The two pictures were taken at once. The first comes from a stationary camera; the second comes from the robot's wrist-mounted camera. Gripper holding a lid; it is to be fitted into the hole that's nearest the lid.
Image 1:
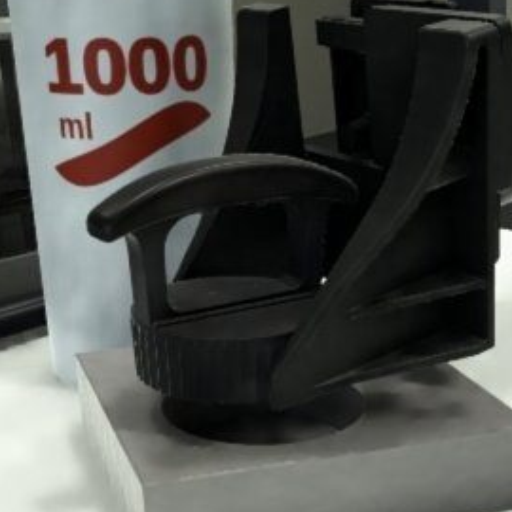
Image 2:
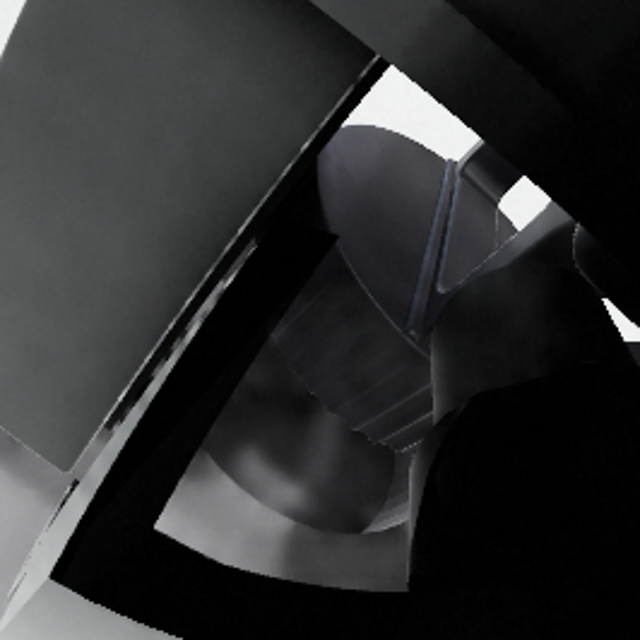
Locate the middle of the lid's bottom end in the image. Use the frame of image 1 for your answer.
[233, 366]
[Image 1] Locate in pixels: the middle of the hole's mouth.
[263, 402]
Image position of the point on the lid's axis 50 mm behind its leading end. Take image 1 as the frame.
[229, 220]
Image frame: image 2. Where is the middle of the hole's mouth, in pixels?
[325, 366]
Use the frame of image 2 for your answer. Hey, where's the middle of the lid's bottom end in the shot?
[390, 311]
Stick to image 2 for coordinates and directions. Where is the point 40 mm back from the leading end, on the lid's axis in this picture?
[528, 190]
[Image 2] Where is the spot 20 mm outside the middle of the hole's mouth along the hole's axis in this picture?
[385, 318]
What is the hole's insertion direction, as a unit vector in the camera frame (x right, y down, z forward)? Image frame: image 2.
[-0.63, 0.64, 0.44]
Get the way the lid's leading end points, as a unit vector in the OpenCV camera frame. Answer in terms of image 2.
[-0.62, 0.64, 0.44]
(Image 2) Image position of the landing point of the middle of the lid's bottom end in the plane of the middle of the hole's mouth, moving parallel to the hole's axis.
[349, 345]
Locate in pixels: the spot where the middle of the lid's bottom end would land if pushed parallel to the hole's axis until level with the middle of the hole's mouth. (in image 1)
[234, 405]
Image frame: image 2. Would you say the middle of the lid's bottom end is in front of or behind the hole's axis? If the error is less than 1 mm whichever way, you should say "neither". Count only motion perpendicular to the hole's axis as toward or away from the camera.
behind
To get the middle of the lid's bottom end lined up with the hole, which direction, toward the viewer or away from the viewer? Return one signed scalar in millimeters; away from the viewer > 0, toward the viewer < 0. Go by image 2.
-10.7
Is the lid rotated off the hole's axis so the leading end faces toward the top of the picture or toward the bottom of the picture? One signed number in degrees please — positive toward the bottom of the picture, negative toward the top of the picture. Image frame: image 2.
1
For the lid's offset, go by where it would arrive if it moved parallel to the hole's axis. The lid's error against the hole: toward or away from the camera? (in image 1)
Toward
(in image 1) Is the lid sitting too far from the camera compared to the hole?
No
